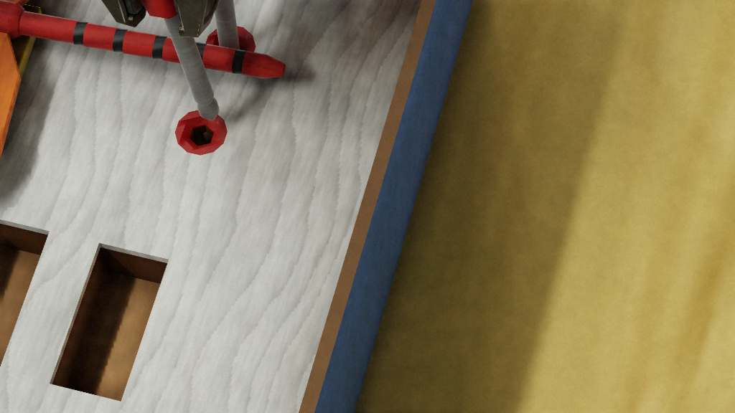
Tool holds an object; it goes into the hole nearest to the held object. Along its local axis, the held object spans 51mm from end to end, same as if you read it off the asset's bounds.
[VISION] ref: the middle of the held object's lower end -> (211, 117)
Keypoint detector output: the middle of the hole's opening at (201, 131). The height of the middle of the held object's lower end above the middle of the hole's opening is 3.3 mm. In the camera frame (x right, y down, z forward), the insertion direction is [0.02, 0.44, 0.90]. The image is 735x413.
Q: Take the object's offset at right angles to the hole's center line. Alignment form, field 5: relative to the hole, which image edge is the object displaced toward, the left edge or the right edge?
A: Right edge
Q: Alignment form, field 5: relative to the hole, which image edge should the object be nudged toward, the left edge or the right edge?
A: Left edge
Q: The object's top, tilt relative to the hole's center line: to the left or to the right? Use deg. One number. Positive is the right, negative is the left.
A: -6
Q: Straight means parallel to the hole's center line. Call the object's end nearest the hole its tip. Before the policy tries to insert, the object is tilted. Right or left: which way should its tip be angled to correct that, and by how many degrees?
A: Left, 6 degrees
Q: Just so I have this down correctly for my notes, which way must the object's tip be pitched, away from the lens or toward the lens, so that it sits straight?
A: Away
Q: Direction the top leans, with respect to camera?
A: Away from the camera.
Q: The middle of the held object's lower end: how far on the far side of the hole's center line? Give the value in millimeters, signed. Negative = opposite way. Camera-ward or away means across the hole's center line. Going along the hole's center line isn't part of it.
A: +1.0
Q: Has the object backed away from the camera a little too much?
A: Yes
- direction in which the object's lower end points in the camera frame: [0.14, 0.50, 0.85]
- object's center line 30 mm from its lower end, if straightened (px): (199, 39)
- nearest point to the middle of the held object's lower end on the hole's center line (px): (199, 124)
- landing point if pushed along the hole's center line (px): (213, 125)
